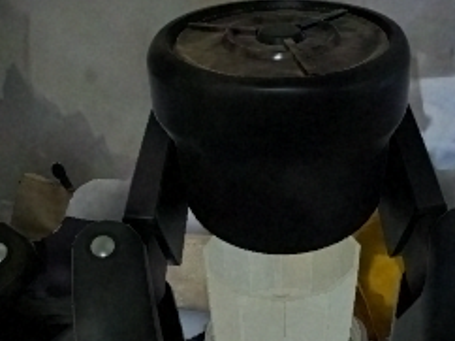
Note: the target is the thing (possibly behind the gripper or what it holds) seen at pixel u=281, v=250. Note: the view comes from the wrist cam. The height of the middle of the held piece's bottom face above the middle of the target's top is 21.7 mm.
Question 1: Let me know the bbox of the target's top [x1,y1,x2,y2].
[202, 213, 360, 300]
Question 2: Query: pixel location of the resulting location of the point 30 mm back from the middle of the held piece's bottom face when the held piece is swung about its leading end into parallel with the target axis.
(282, 57)
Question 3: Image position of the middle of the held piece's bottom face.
(283, 180)
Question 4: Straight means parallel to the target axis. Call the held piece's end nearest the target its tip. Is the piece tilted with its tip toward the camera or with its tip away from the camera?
It's tilted 16° with its tip away from the camera.
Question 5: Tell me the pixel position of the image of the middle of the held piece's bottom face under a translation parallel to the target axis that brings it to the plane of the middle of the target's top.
(283, 252)
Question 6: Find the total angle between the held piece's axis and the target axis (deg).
16°
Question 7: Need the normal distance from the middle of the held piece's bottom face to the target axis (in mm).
1 mm
